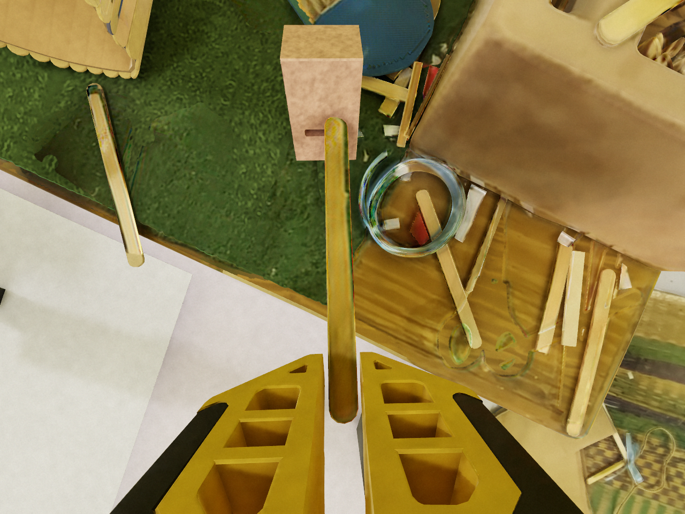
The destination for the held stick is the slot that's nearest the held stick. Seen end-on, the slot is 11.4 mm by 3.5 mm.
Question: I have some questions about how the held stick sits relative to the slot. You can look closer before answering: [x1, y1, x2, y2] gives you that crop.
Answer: [270, 70, 420, 220]
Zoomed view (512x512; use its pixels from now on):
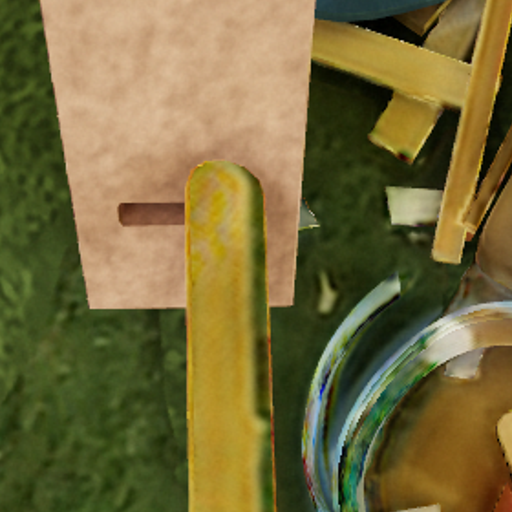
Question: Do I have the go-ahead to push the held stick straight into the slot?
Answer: No. Swing the held stick's tail end 16 degrees toward the camera, pivoting on its leading end. Turn it 12 degrees counterclockwise, as seen from its tail end. Move the held stick 0.79 cm left and 0.93 cm away from the camera. Then slide it straight in.
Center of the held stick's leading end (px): [224, 162]
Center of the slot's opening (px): [161, 214]
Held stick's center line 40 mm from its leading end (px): [232, 472]
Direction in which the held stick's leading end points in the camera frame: [-0.03, -0.97, 0.23]
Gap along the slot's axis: 0.28 cm
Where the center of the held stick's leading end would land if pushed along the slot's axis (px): [223, 148]
